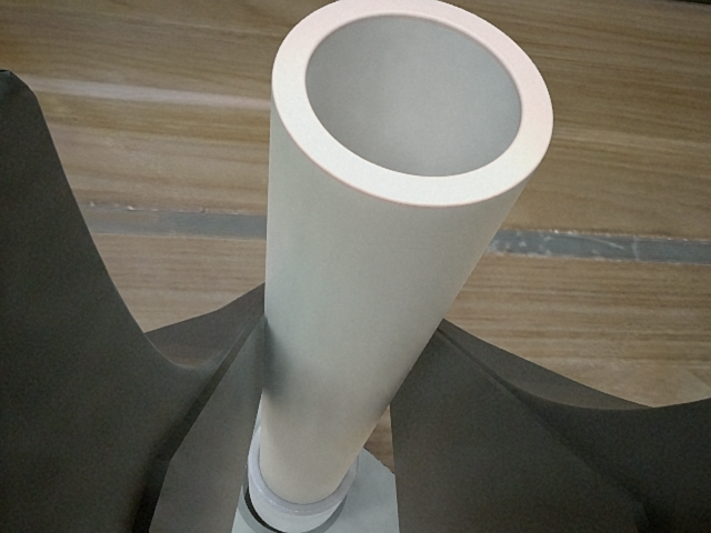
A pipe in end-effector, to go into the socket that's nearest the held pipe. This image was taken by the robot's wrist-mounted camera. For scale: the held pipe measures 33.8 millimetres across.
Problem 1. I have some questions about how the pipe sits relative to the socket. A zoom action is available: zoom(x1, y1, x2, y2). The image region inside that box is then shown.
zoom(130, 263, 400, 533)
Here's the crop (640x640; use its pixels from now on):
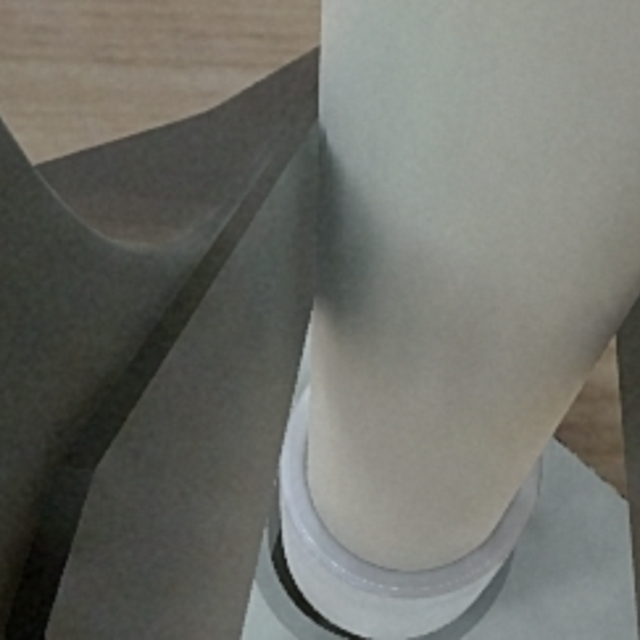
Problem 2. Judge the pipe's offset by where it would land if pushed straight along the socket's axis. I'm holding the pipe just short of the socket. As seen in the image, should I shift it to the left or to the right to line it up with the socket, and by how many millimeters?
To the left, 1.4 mm
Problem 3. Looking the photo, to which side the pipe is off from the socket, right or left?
Right
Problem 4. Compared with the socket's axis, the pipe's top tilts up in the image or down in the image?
down
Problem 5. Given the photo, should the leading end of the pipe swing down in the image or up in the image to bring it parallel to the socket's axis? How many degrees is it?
down, 2.2 degrees
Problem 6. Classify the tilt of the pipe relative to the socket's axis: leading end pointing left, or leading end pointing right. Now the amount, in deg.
right, 0.1 degrees
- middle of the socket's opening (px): (383, 520)
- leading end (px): (393, 522)
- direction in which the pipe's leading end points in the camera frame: [-0.14, 0.49, 0.86]
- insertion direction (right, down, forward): [-0.14, 0.52, 0.84]
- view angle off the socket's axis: 12.9 degrees
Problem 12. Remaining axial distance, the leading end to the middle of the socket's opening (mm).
Unclear when looking along the axis: about 0 to 6 mm. A look from the side would settle it.
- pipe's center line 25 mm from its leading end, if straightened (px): (404, 481)
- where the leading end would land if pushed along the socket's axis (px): (392, 525)
